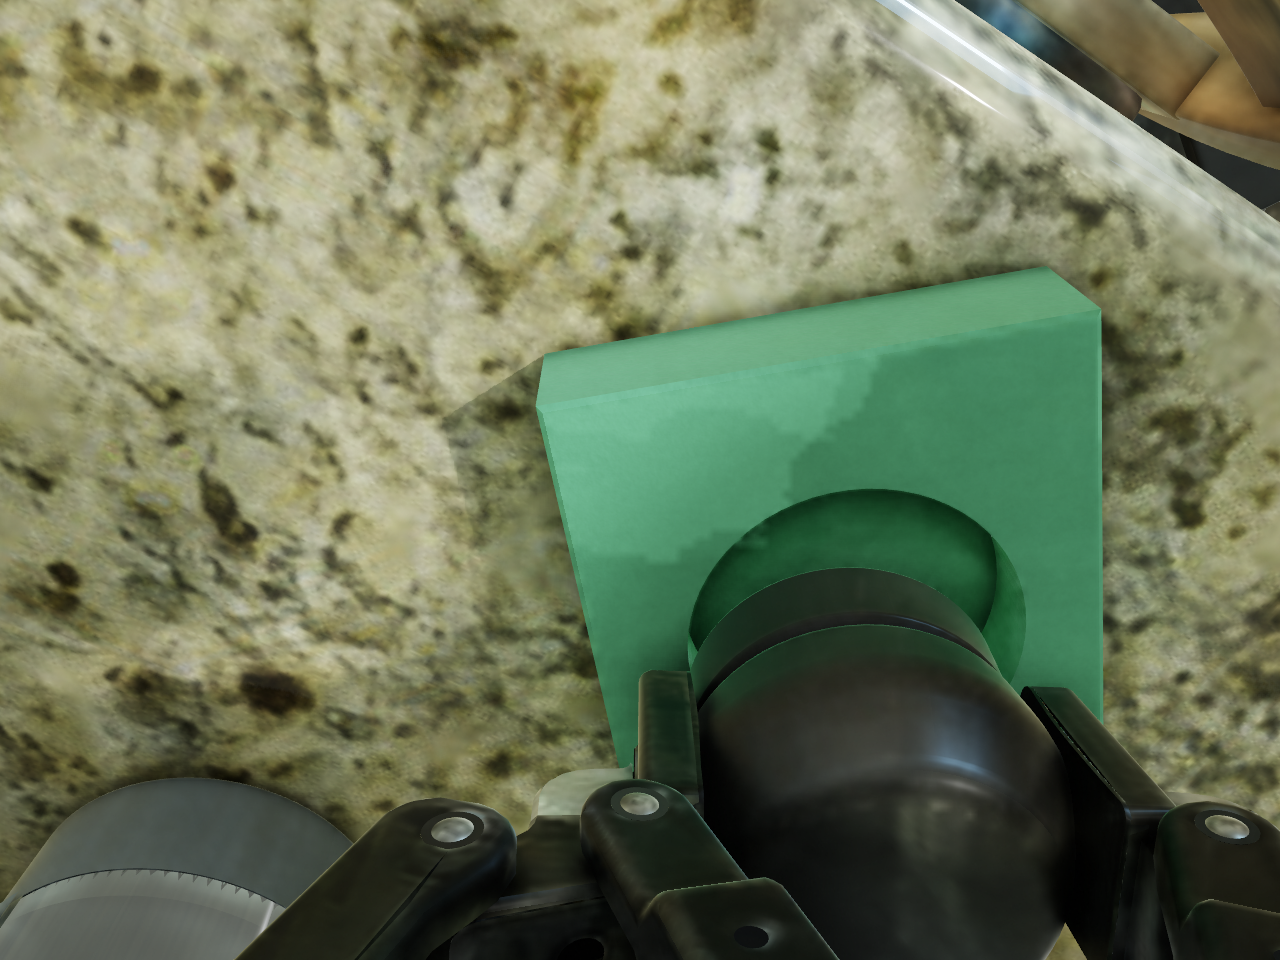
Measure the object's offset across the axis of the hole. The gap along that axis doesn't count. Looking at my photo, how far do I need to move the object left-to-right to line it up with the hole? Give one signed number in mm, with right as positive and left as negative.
+5.3 mm

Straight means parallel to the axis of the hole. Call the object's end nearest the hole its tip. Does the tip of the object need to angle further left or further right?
Further left

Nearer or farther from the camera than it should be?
farther

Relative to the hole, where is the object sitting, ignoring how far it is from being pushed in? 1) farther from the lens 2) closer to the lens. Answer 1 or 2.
1

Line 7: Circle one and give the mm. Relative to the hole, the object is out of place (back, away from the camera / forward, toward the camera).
Back, away from the camera, 3.0 mm
